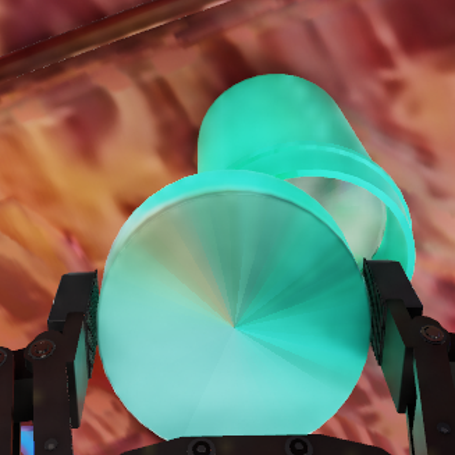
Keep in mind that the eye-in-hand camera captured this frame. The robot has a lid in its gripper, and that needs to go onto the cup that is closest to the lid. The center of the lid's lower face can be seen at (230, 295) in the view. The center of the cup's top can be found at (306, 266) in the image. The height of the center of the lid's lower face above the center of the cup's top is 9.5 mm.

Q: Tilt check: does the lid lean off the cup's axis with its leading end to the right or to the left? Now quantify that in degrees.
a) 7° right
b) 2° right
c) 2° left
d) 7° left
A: c
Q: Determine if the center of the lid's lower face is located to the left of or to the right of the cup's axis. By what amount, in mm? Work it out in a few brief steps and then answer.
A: Leading end at (230, 295), cup at (306, 266)
Gap along the axis ≈ 9.5 mm
Pushed straight on, it lands at (227, 270)
Its miss has a component of 77.9 px to the left
Scale that way ≈ 3.7 px/mm
Offset = 77.9 / 3.7 = 21.1 mm
Final answer: left, 21.1 mm
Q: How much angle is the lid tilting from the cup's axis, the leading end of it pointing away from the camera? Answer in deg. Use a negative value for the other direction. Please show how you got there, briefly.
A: If it were straight, the lid would be seen about 40° from end-on
It's seen about 27° from end-on
Its tail end leans 40 - 27 = 13° nearer to the camera, so its leading end points further from the camera
Final answer: 13
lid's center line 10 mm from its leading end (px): (232, 315)
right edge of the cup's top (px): (416, 247)
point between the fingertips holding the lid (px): (230, 285)
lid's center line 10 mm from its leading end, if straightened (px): (233, 324)
